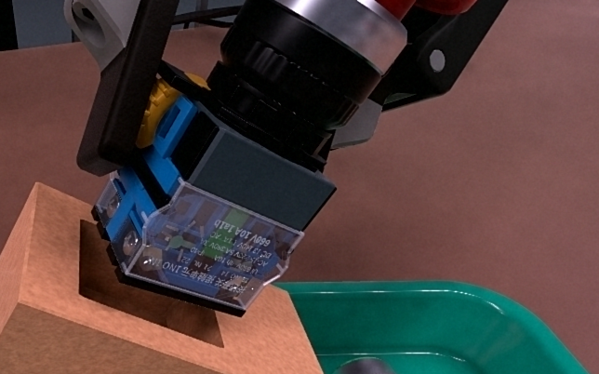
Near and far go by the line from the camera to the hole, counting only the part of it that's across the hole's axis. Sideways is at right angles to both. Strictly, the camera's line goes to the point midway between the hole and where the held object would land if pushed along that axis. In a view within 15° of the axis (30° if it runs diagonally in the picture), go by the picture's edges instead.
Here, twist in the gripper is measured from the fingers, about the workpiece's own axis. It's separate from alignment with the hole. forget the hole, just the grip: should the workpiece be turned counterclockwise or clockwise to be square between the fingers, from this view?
clockwise
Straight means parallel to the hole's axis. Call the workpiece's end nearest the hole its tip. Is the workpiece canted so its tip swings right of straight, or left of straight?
Right
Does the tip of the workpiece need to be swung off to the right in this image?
No.
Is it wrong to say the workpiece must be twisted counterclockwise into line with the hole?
Yes
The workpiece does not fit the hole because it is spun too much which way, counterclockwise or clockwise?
counterclockwise
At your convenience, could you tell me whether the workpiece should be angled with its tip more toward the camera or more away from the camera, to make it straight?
Away
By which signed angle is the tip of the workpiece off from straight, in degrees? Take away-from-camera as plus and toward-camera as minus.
-6°
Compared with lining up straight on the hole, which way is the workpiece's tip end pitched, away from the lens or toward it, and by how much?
Toward the lens, 6°
